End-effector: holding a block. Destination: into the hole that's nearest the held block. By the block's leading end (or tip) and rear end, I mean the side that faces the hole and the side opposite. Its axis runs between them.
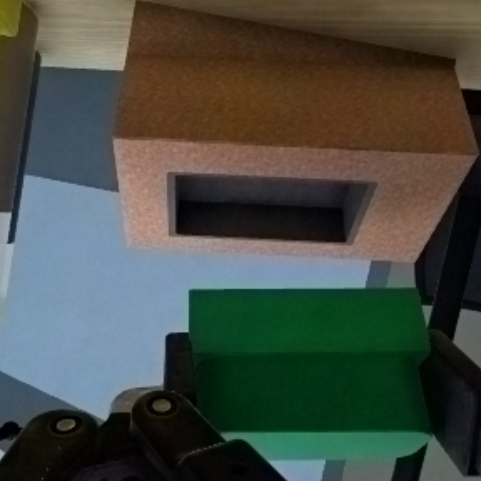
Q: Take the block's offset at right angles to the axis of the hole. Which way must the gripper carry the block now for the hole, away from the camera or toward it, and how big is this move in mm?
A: Away from the camera, 10.7 mm.
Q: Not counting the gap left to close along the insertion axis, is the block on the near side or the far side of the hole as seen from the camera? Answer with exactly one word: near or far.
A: near
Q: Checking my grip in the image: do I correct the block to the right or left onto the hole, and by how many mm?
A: Left, 8.3 mm
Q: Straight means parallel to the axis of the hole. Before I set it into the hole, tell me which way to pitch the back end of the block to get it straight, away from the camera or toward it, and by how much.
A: Toward the camera by 2.5°
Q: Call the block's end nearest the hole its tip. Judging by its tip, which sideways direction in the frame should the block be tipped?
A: Right
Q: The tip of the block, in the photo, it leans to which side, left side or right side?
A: left
